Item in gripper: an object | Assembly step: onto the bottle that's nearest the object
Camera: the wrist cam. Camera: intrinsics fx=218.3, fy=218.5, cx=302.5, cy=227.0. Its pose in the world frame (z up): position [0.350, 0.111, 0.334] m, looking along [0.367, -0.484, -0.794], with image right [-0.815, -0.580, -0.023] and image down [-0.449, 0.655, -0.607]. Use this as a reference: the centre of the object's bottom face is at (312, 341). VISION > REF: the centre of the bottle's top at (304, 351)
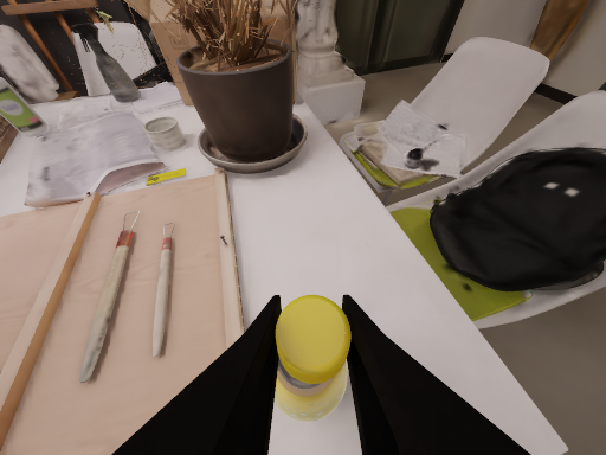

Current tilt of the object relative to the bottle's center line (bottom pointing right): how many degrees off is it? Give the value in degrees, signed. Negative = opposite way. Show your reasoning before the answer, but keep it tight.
Bottom at (312, 341)
10 mm back along its center line: (312, 335)
If it were straight, that would be at (312, 337)
The difference has a component of 0.1 px right
At about 2.42 px/mm, that's 0.1 / 2.42 = 0.0 mm
Its tail end leans asin(0.0 / 10) = 0° that way
Answer: 0

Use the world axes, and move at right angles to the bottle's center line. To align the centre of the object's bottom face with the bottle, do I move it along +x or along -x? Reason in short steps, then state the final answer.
Move right ≈ -3.4 mm, along [-0.81, -0.58, 0.00]
Move toward the bottom of the picture ≈ 3.4 mm, along [-0.58, 0.81, 0.00]
x: -3.4 × -0.81 + 3.4 × -0.58 = 0.8 mm
Answer: +x

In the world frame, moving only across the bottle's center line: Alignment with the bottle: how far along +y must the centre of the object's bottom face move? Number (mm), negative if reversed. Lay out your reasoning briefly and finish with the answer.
Move right ≈ -3.4 mm, along [-0.81, -0.58, 0.00]
Move toward the bottom of the picture ≈ 3.4 mm, along [-0.58, 0.81, 0.00]
y: -3.4 × -0.58 + 3.4 × 0.81 = 4.7 mm
Answer: +4.7

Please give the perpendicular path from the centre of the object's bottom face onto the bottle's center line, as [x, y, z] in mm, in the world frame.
[0.9, 4.7, 0.0]

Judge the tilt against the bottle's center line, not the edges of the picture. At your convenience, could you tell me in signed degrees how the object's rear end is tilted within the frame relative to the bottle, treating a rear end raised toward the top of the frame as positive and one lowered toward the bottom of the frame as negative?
+5°

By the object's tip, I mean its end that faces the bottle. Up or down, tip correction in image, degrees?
Up 5°

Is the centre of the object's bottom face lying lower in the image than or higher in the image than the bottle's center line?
higher

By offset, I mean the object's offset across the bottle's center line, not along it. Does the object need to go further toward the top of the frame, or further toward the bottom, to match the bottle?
Further toward the bottom

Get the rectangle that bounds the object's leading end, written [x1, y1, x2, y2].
[277, 307, 347, 384]

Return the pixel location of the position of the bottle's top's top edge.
(304, 321)

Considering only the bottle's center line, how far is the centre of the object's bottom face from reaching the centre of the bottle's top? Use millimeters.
Unclear from nearly end-on: roughly 0 to 13 mm. A side view would settle it.

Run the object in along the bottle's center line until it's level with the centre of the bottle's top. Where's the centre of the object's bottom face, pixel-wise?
(312, 343)
